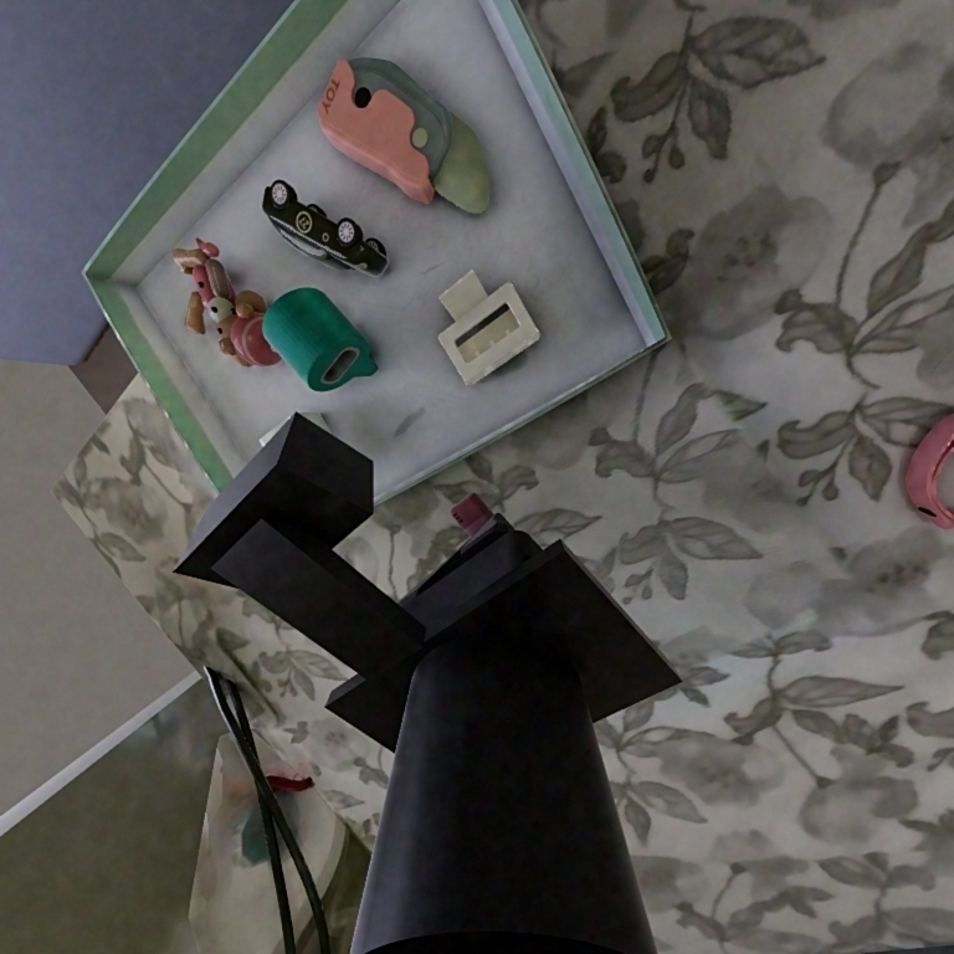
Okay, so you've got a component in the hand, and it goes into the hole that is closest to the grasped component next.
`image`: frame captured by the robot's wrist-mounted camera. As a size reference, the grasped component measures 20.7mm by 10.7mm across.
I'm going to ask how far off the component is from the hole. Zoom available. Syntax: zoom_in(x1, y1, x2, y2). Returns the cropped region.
zoom_in(260, 280, 570, 590)
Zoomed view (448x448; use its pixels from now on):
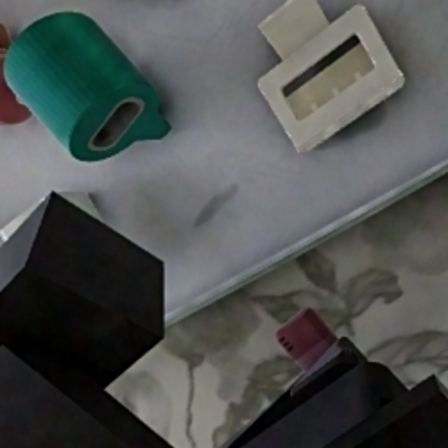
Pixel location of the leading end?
(290, 319)
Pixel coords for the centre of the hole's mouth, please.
(116, 125)
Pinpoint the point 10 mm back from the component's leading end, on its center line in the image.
(306, 337)
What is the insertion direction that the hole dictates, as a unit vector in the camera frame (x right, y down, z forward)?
[-0.67, -0.75, -0.02]
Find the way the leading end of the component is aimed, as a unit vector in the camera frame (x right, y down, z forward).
[-0.65, -0.75, -0.11]
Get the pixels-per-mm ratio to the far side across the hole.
1.3
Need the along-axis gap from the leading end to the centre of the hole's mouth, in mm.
103.1
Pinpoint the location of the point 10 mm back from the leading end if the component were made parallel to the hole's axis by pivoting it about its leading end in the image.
(306, 337)
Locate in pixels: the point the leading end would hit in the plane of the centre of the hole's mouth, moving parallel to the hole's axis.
(125, 136)
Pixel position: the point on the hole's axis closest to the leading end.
(291, 320)
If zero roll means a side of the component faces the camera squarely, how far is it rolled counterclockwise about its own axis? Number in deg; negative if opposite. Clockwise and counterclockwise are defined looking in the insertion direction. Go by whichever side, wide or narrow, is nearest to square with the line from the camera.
22.0
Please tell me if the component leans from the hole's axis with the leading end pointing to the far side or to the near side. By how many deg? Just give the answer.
5.2° to the near side
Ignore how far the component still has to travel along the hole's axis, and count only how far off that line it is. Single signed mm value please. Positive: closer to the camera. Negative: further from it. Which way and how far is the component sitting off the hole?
-11.3
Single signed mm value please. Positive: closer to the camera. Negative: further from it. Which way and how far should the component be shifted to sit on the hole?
11.3
